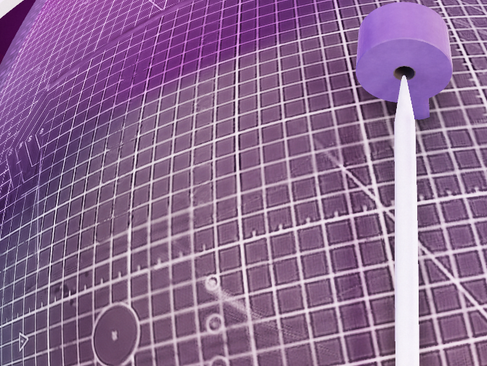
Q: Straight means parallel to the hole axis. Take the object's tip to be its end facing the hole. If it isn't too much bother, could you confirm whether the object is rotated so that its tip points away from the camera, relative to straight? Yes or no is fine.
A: No
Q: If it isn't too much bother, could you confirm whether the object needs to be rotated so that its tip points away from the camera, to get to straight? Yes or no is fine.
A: Yes
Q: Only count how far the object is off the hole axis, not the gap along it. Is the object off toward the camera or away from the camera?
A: toward the camera
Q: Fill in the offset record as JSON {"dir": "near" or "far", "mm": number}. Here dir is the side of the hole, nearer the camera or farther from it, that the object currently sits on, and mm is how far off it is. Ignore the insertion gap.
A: {"dir": "near", "mm": 1.6}
